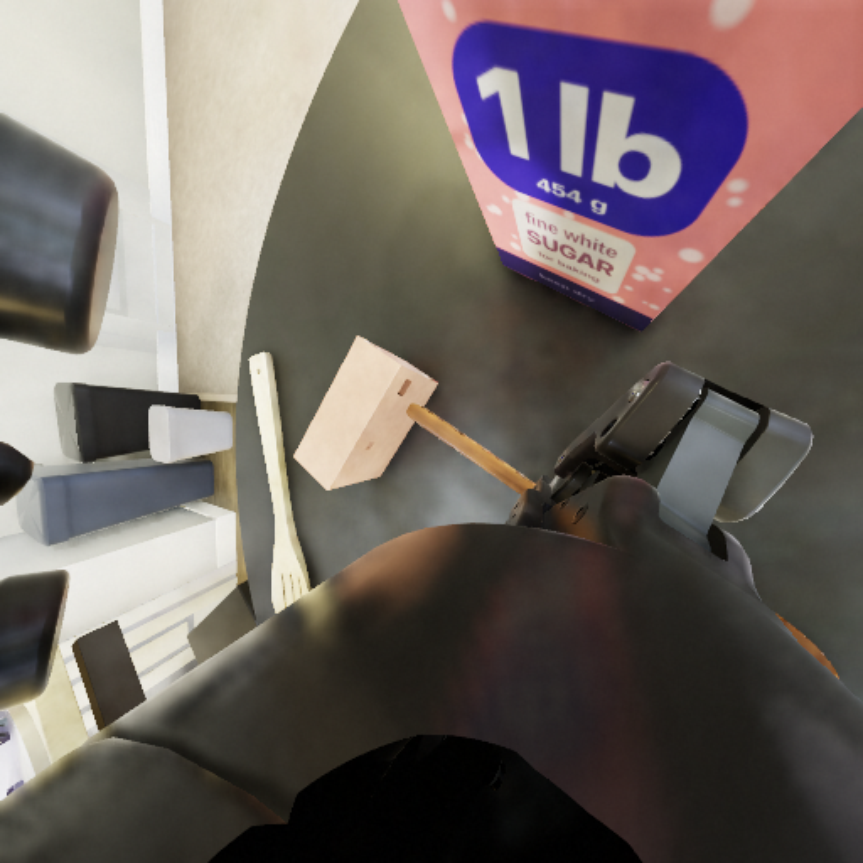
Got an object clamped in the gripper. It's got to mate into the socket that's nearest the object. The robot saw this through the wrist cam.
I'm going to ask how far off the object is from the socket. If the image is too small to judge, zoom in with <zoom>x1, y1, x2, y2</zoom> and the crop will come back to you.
<zoom>330, 330, 500, 500</zoom>
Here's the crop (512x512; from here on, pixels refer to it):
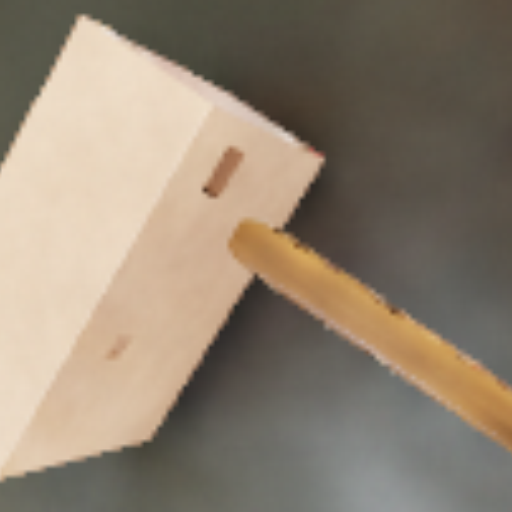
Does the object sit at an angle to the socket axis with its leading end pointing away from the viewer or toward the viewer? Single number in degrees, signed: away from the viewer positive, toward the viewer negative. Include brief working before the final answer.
If it were straight, the object would be seen about 65° from end-on
It's seen about 69° from end-on
Its rear end leans 69 - 65 = 4° away from the viewer, so its leading end points toward the viewer
Answer: -4
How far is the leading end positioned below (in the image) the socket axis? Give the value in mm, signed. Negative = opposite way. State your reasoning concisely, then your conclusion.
Leading end at (238, 231), socket at (223, 172)
Gap along the axis ≈ 9.8 mm
Pushed straight in, it lands at (205, 206)
Its miss has a component of 38.7 px toward the bottom of the picture
Scale that way ≈ 4.71 px/mm
Offset = 38.7 / 4.71 = 8.2 mm
Answer: +8.2
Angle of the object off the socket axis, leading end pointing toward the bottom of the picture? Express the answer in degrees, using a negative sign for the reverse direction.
+2
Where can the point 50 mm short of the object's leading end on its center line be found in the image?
(436, 368)
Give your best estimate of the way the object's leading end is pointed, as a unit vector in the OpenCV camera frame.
[-0.79, -0.56, 0.25]
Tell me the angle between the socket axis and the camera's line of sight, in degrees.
62 degrees
